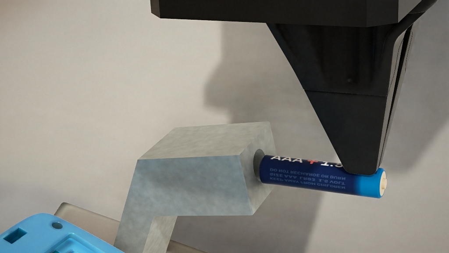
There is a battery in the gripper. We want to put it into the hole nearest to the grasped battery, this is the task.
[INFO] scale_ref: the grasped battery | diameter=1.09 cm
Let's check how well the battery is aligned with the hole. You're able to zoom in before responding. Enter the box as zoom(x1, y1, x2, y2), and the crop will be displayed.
zoom(240, 93, 400, 253)
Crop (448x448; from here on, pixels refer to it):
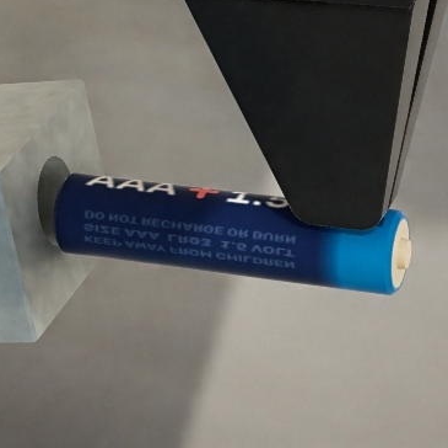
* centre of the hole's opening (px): [56, 200]
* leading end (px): [66, 212]
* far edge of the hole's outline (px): [75, 200]
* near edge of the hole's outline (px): [37, 201]
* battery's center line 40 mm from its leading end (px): [356, 248]
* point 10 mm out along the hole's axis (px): [124, 198]
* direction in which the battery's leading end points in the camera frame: [-0.91, -0.09, 0.41]
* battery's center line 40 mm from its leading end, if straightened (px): [352, 202]
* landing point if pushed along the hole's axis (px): [57, 212]
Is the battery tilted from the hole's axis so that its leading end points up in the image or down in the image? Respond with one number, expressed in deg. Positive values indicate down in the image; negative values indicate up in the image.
-8
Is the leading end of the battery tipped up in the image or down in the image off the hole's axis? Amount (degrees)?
up, 8°
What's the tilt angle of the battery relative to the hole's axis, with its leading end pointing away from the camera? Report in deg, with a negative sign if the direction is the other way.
-4
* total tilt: 9°
